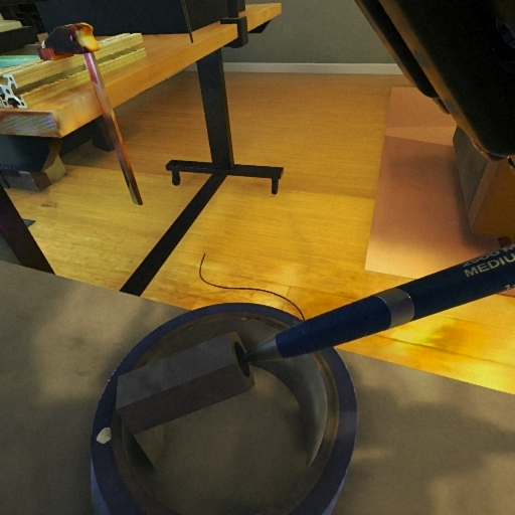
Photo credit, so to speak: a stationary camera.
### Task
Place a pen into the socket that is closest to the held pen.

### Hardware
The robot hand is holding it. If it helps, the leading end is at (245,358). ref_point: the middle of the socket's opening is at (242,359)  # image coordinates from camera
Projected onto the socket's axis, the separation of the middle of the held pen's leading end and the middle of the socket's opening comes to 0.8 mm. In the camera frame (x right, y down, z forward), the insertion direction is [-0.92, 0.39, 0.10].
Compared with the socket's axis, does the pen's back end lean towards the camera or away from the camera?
Towards

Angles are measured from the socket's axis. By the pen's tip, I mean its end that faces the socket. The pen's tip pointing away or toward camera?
away

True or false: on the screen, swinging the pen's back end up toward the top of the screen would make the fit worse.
False

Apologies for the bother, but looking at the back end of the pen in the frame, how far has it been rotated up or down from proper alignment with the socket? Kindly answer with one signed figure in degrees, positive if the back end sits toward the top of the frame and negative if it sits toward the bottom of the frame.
-2°

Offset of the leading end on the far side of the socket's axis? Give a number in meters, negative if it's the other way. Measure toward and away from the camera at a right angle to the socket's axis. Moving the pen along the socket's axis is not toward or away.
0.0020

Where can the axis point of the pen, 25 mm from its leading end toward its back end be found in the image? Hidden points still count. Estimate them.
(312,335)

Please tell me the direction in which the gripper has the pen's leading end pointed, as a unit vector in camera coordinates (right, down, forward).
[-0.86, 0.39, 0.34]

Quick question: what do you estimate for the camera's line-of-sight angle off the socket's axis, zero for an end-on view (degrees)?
76

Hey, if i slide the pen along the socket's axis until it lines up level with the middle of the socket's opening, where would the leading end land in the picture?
(243,359)
